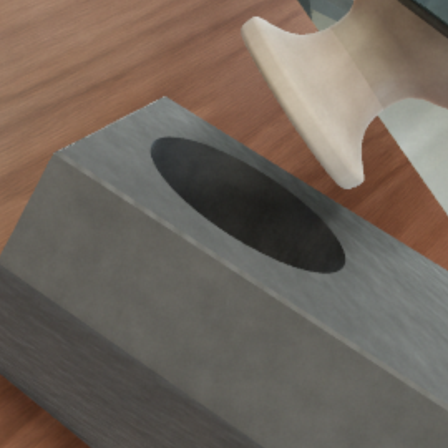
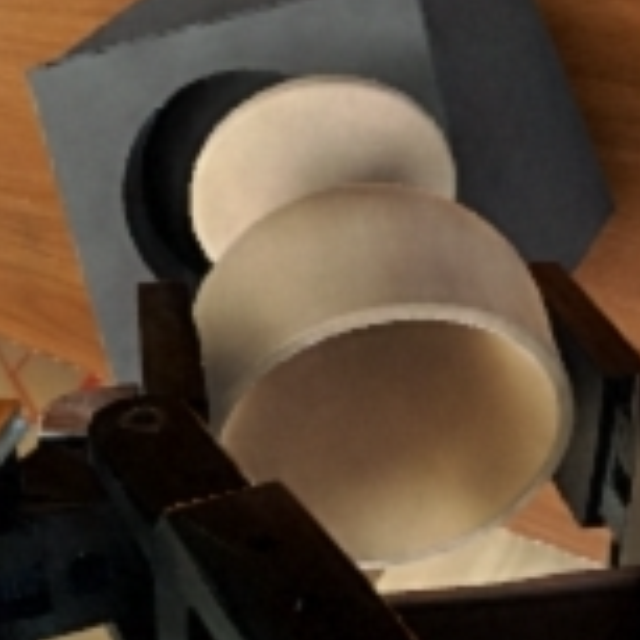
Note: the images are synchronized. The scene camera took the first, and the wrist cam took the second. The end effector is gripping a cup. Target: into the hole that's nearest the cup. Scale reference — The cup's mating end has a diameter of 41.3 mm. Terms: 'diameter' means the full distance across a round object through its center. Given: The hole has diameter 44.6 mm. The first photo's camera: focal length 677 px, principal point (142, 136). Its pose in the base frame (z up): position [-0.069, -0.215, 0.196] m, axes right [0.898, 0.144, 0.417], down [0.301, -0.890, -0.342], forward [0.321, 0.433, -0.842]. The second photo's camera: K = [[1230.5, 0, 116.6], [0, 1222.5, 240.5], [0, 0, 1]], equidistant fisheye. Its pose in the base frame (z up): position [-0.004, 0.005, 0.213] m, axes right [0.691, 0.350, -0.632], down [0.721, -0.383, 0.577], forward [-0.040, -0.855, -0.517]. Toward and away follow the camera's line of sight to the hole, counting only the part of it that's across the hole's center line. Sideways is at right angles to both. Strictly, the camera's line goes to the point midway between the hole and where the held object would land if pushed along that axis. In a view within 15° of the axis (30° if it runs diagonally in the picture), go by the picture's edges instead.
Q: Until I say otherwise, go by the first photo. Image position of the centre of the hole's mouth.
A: (248, 198)
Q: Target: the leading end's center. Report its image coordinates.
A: (291, 108)
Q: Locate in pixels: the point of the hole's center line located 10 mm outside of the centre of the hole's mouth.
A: (274, 158)
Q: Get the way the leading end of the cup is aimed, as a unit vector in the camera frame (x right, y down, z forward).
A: [-0.80, 0.53, 0.28]
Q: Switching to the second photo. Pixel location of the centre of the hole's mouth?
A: (250, 197)
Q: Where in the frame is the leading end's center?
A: (321, 186)
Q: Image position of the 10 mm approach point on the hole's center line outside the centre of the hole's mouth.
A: (245, 208)
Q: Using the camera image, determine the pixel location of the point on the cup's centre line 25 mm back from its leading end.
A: (348, 285)
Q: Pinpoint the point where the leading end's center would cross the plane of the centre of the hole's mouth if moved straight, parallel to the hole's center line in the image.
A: (323, 167)
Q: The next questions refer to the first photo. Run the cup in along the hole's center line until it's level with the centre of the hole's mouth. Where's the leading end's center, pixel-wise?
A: (248, 176)
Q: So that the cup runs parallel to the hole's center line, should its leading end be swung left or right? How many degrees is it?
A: 26° right
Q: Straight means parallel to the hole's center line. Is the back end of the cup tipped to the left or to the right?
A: right
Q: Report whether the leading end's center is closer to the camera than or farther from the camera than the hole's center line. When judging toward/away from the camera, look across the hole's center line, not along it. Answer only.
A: farther
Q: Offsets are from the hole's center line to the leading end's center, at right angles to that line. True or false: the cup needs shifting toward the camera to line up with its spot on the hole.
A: True
